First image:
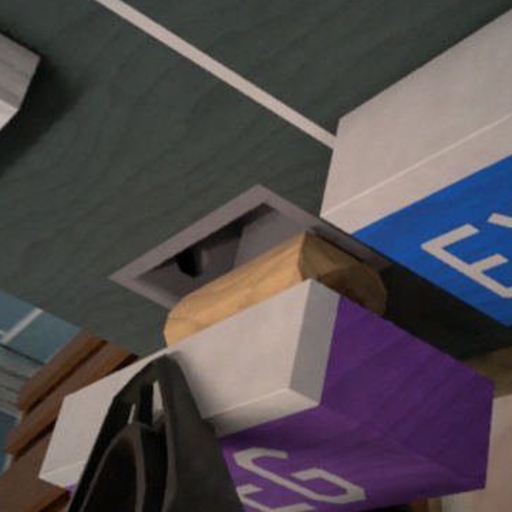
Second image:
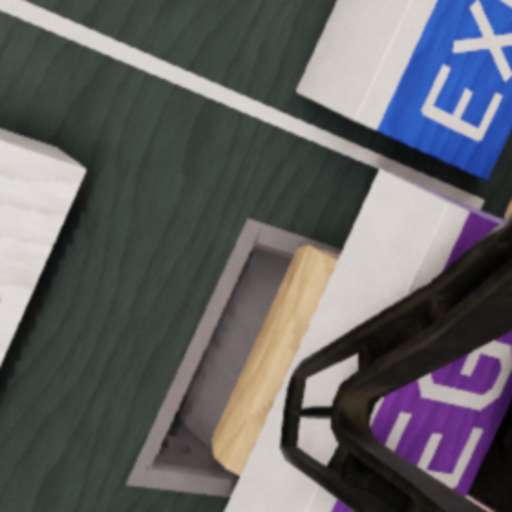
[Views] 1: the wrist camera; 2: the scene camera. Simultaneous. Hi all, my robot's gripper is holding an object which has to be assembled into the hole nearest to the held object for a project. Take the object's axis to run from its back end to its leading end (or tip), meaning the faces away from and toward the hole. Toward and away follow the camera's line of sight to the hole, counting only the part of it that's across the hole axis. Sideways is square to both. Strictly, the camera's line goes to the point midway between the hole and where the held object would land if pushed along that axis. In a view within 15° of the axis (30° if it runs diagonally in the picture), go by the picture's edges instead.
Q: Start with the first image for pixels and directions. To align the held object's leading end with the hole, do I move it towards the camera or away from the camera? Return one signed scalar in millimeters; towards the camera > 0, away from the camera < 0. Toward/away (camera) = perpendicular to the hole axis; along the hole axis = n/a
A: -2.0
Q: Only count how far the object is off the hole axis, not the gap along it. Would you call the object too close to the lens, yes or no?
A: Yes
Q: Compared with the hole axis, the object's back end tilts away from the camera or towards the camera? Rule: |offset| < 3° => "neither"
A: neither
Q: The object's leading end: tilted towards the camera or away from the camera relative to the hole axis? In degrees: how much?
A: away, 1°
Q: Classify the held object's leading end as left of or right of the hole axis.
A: right
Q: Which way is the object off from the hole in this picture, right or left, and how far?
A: Right, 6.6 mm
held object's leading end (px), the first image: (274, 285)
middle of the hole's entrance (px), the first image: (239, 270)
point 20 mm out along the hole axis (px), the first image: (214, 373)
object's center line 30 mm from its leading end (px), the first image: (238, 446)
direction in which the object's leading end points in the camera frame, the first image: [0.22, -0.83, 0.51]
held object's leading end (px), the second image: (285, 351)
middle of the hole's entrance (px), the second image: (247, 366)
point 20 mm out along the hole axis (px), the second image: (314, 420)
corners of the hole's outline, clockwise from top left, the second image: (254, 245), (337, 271), (240, 478), (152, 466)
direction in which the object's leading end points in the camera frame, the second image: [-0.60, -0.35, 0.72]
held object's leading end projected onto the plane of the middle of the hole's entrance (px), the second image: (278, 346)
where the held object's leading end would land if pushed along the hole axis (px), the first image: (277, 274)
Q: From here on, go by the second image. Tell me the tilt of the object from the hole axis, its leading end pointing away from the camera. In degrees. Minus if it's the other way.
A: 1
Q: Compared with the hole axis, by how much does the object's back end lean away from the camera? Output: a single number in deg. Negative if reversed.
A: -1
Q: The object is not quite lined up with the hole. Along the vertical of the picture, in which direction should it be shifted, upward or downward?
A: Downward
